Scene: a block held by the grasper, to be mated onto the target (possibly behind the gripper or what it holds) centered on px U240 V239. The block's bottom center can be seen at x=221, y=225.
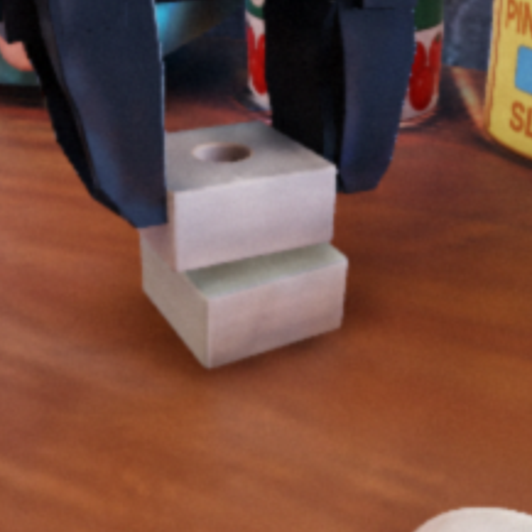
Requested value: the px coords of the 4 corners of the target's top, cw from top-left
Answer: x=136, y=223, x=268, y=192, x=351, y=258, x=204, y=299
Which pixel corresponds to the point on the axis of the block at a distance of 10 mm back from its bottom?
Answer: x=221, y=175
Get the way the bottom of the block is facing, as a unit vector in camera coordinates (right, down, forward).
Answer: [0.07, 0.88, 0.47]
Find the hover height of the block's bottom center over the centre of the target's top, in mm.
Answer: 2
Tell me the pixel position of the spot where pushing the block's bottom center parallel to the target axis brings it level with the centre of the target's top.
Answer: x=221, y=235
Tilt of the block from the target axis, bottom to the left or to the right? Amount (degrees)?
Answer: 1° left
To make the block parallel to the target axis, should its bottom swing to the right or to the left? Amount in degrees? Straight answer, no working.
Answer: 1° right
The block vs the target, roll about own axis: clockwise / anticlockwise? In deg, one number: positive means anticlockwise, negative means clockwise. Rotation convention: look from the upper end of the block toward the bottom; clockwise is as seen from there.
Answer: -2
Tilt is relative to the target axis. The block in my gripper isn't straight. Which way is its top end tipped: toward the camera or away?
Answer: Away from the camera.
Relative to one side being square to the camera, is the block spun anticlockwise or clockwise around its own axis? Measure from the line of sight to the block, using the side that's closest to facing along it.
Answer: anticlockwise
